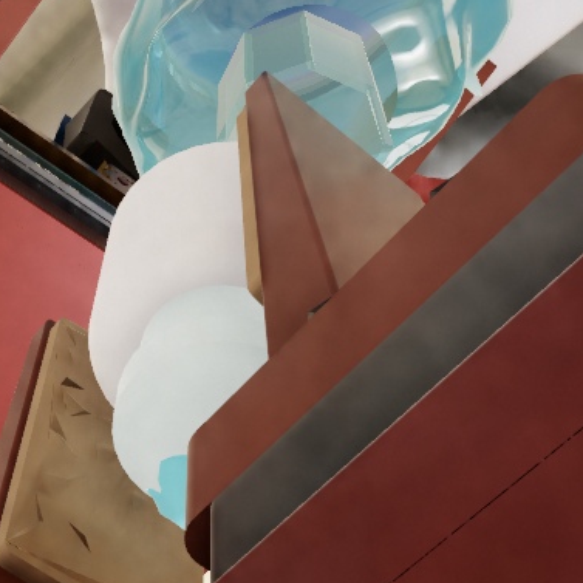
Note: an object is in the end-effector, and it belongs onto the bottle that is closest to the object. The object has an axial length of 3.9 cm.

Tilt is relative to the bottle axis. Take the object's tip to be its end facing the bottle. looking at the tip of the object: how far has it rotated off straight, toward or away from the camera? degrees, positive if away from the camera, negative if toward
+6°

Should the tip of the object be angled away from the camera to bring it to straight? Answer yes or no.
no

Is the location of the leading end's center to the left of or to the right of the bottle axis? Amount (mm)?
10.6 mm left

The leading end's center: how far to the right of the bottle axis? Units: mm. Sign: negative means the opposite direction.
-10.6

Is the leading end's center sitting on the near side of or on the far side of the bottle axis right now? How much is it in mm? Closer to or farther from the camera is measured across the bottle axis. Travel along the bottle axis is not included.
1.0 mm to the far side

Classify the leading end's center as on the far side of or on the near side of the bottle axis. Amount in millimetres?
1.0 mm to the far side

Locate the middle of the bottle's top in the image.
(305, 144)

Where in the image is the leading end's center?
(232, 259)

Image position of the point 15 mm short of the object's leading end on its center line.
(232, 322)

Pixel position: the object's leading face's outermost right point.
(359, 251)

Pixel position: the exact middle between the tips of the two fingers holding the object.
(219, 273)

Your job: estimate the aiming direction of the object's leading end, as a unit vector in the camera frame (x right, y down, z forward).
[0.01, -0.47, 0.88]

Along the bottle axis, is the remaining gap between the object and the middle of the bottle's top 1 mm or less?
no

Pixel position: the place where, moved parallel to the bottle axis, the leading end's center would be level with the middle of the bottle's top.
(233, 154)

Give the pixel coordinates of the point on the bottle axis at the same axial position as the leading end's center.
(318, 248)

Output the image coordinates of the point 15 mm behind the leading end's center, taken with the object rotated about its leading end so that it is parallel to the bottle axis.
(232, 333)

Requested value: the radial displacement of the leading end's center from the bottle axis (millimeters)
10.6
